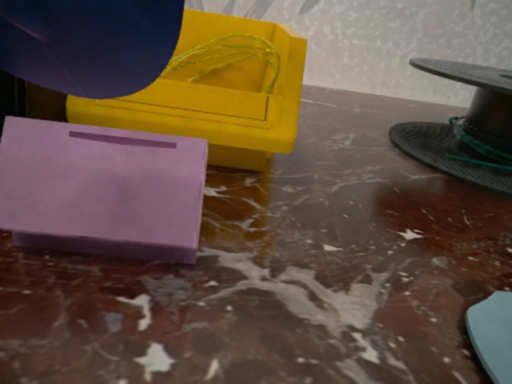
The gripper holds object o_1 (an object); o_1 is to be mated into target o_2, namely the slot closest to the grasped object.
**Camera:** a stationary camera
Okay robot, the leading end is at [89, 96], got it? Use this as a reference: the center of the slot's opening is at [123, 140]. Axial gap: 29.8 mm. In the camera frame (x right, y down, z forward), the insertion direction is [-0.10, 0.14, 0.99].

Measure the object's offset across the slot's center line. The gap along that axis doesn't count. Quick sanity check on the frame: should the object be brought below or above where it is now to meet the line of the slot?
Below
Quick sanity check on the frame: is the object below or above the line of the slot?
Above
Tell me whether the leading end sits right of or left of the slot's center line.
Left
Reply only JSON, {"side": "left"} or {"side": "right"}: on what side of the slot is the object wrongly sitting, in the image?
{"side": "left"}
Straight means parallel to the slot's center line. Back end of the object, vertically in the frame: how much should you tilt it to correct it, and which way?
2.3°, down
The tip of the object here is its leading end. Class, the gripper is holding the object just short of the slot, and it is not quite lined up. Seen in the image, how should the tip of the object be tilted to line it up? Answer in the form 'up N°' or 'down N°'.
up 2.3°
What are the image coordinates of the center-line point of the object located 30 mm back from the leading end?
[42, 36]
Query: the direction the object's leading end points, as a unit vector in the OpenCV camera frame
[-0.08, 0.18, 0.98]
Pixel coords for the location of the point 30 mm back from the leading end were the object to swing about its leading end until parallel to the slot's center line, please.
[44, 42]
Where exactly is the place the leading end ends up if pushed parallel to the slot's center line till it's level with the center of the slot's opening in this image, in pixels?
[115, 128]
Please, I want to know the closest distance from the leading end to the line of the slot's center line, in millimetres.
5 mm
